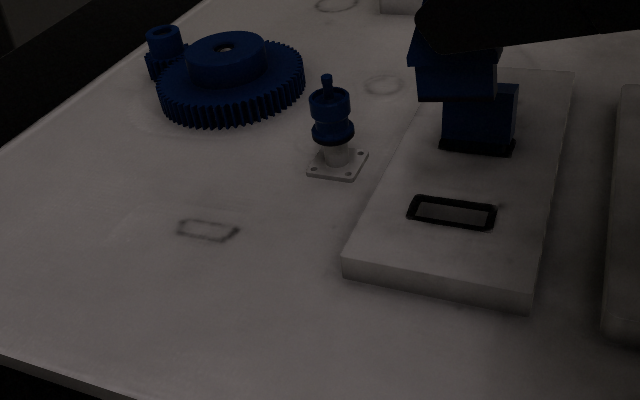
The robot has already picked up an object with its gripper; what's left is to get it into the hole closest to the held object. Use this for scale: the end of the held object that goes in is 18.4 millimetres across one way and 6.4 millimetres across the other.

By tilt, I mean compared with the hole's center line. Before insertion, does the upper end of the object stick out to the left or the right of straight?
left
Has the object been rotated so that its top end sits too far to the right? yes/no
no
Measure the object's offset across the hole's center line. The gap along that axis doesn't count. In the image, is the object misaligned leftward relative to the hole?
No
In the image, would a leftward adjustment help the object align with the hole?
Yes
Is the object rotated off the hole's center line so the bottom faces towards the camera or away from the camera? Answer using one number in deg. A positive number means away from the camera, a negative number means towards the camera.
-6
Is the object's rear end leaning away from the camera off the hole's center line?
yes
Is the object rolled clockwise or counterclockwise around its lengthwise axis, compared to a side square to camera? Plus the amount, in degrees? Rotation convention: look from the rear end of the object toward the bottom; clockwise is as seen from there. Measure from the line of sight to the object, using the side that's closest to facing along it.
12° clockwise
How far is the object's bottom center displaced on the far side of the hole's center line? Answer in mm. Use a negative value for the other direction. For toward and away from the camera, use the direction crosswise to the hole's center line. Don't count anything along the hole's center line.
2.5
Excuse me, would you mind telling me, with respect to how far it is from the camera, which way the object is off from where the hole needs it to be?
Too far from the camera
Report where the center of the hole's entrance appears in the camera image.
[451, 212]
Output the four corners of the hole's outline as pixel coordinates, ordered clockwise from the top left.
[420, 199], [489, 209], [484, 227], [413, 215]
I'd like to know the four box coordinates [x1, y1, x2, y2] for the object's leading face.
[418, 90, 497, 102]
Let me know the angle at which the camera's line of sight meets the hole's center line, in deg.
50
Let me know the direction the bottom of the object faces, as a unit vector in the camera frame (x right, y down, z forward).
[0.18, 0.84, 0.51]
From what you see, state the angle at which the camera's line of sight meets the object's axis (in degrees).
67
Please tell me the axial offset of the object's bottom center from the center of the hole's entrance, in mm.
35.2
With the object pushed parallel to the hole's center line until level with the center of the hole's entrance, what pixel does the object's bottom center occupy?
[454, 207]
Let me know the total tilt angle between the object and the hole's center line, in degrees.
7
